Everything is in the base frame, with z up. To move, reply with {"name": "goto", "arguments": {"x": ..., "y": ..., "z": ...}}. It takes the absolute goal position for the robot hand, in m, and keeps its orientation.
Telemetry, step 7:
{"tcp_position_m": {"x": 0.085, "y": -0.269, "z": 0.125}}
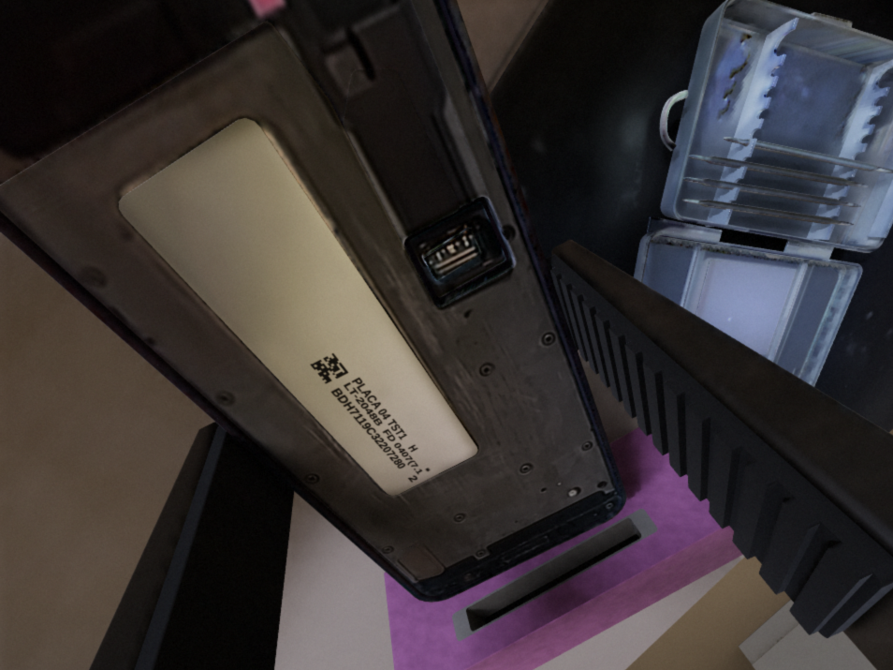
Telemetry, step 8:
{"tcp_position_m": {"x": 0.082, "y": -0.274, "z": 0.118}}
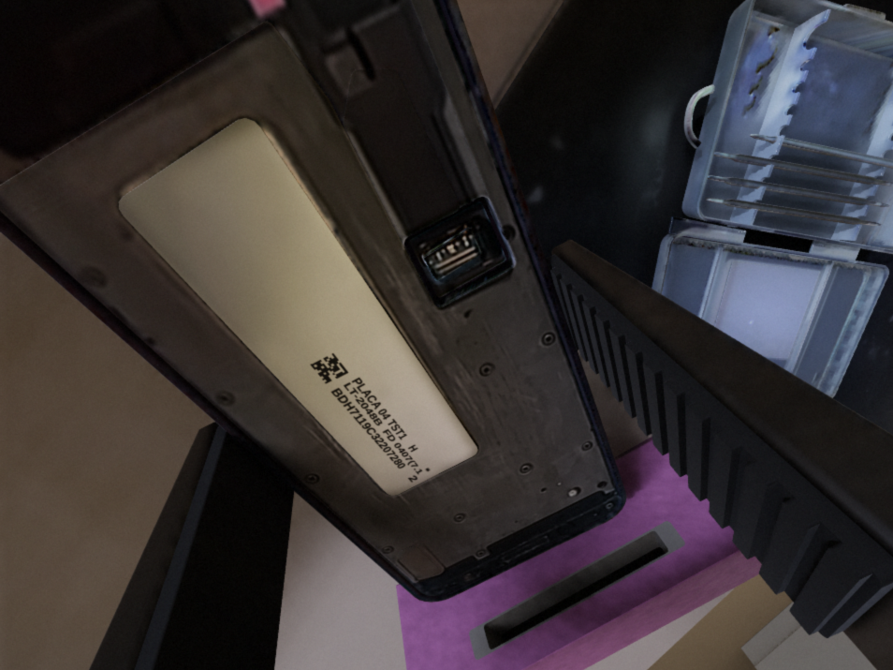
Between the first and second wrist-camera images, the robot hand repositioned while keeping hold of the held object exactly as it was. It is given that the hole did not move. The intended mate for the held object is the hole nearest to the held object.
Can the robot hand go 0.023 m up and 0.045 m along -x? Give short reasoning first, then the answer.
Now at {"x": 0.082, "y": -0.274, "z": 0.118}
Move by {"x": -0.045, "y": 0.000, "z": 0.023}
x: 0.082 - 0.045 = 0.037
y: -0.274 + 0.000 = -0.274
z: 0.118 + 0.023 = 0.141
So: {"name": "goto", "arguments": {"x": 0.037, "y": -0.274, "z": 0.141}}
